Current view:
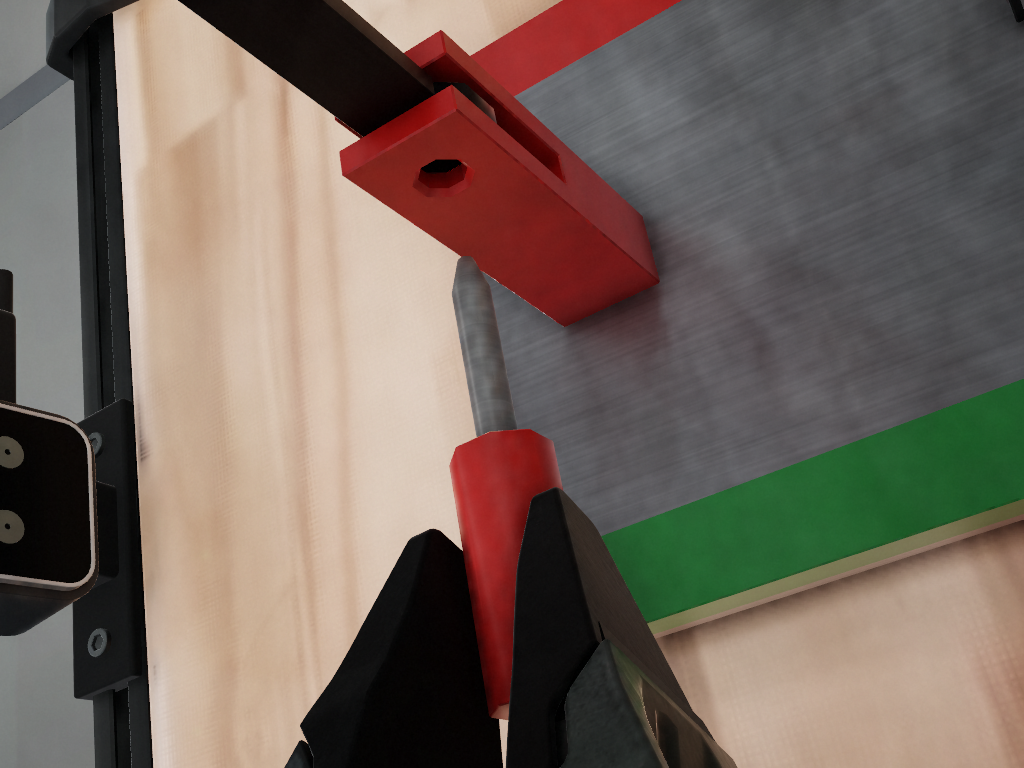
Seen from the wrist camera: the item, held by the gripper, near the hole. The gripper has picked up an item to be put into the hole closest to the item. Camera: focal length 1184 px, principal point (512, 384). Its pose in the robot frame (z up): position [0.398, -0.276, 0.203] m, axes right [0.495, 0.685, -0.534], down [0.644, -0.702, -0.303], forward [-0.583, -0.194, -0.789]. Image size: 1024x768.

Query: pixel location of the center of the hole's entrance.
(443, 178)
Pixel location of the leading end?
(465, 259)
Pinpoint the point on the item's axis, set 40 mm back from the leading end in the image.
(508, 497)
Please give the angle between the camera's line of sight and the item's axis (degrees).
56°
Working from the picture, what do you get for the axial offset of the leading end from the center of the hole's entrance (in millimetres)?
14.6 mm
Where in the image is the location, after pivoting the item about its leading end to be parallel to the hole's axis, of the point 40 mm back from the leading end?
(508, 498)
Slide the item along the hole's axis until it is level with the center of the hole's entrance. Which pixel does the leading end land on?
(451, 183)
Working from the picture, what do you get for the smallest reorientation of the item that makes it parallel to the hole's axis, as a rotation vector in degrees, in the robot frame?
[0, 0, 0]
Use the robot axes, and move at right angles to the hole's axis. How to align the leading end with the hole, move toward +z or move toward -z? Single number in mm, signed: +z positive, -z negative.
2.0
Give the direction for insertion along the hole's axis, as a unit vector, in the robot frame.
[-0.91, 0.41, 0.00]
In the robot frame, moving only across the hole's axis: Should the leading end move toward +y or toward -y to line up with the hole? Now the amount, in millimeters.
-y, 0.1 mm
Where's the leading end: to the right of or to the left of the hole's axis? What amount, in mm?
right, 1.1 mm
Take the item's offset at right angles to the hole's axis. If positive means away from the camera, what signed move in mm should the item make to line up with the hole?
-1.6 mm
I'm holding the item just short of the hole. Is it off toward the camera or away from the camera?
It's off away from the camera.
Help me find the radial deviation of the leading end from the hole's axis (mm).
2.0 mm
